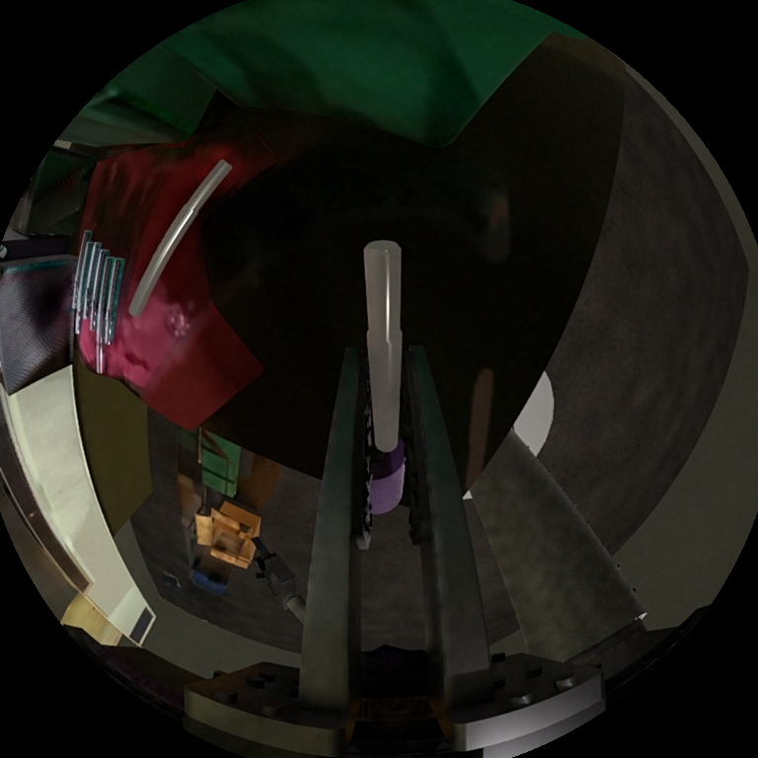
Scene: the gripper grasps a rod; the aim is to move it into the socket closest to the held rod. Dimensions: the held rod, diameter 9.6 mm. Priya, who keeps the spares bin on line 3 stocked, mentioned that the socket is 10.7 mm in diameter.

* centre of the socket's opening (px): (373, 451)
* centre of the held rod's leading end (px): (386, 443)
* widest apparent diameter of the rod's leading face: 22 px
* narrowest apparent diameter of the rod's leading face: 19 px
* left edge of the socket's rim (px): (360, 452)
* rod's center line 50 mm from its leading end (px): (384, 357)
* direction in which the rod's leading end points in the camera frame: [0.03, 0.68, 0.73]
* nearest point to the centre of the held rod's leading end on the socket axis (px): (372, 449)
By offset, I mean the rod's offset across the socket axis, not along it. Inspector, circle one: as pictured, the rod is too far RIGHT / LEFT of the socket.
Right
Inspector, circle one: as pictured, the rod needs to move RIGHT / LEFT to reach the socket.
Left
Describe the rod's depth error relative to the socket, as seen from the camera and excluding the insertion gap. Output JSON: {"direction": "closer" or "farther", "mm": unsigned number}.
{"direction": "farther", "mm": 3}
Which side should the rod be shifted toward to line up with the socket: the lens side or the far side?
the lens side
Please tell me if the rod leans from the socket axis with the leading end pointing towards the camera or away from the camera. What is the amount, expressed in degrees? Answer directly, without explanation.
away, 6 degrees
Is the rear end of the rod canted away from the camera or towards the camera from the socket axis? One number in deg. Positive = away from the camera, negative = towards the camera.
-6
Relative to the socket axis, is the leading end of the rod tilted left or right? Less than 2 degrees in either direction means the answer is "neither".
neither
